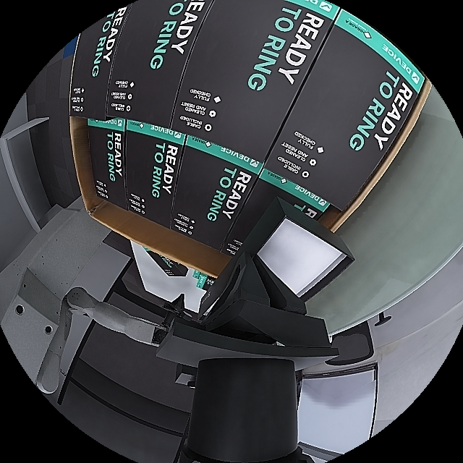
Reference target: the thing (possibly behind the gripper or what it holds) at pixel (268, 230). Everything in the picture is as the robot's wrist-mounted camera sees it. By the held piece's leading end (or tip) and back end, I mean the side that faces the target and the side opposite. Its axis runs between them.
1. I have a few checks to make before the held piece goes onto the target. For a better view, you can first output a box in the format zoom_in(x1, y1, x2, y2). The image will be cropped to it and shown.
zoom_in(170, 140, 430, 400)
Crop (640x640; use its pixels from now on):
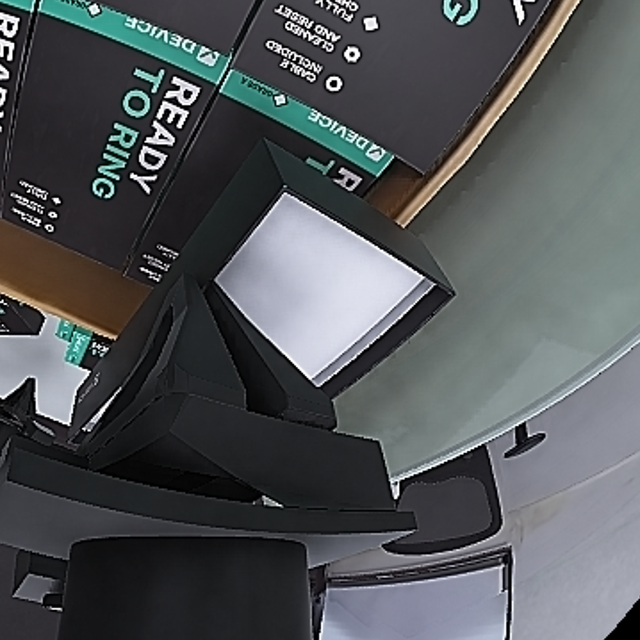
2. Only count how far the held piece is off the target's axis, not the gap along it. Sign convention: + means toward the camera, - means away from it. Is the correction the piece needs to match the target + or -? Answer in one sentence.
The correction is +.
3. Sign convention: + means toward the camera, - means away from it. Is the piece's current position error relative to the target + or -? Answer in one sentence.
The error is -.
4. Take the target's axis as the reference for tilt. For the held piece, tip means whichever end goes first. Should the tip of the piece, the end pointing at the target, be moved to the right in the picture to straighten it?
Yes
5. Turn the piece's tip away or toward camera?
toward
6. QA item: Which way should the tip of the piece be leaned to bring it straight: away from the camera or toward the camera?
The tip should be leaned 7° toward the camera.
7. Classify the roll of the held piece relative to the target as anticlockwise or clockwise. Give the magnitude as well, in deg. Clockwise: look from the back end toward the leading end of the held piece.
6° clockwise
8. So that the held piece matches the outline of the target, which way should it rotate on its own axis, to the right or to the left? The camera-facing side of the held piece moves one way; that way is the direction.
left
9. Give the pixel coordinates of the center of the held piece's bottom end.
(229, 332)
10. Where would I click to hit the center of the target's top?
(242, 221)
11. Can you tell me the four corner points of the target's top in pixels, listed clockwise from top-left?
(239, 49), (405, 144), (240, 325), (121, 276)
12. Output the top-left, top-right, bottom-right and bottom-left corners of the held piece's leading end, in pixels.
(261, 135), (421, 240), (208, 430), (76, 390)
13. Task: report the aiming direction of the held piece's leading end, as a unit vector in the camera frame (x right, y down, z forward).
[0.05, -0.56, 0.83]
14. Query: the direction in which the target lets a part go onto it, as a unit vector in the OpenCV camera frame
[0.23, -0.65, 0.72]
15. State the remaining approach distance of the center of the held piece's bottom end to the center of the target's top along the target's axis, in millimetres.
80.4 mm
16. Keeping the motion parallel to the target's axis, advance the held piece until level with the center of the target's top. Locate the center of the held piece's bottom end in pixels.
(242, 230)
